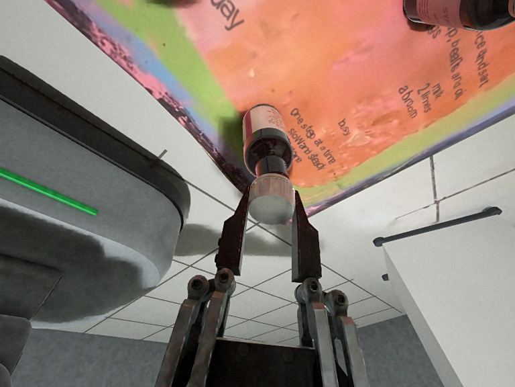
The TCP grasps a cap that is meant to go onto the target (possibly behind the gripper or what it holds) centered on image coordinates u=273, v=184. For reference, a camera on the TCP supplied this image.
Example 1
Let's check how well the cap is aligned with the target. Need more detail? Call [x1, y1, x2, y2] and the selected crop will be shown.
[220, 120, 320, 220]
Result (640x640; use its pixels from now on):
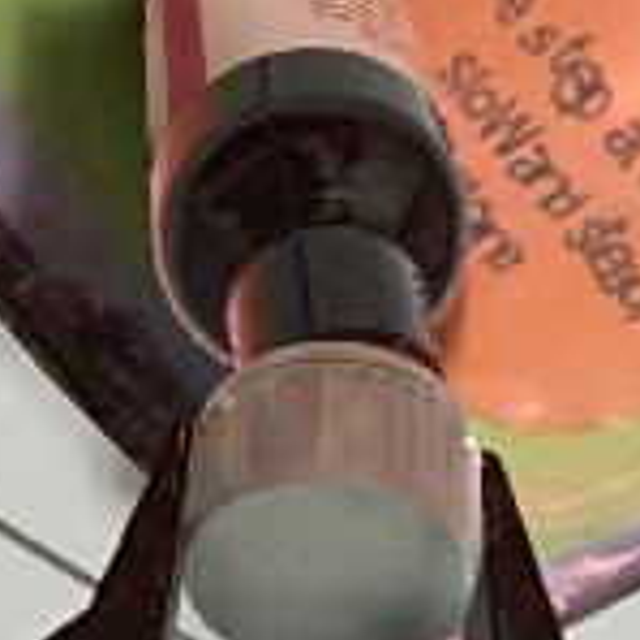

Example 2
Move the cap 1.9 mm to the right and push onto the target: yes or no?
No. Swing the cap's tail end 9° to the right, pivoting on its leading end. Then make that move, and guide it straight on.

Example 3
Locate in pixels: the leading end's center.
(334, 445)

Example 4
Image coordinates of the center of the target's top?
(345, 410)

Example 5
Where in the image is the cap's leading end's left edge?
(201, 455)

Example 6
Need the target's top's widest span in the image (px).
208

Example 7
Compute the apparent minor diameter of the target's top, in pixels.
154

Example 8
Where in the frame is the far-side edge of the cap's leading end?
(352, 538)

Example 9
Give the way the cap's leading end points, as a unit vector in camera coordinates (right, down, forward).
[0.09, -0.71, 0.70]

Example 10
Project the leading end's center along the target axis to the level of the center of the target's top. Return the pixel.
(328, 411)

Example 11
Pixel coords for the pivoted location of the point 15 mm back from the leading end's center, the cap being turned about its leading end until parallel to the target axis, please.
(351, 540)

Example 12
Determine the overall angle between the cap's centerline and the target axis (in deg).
9
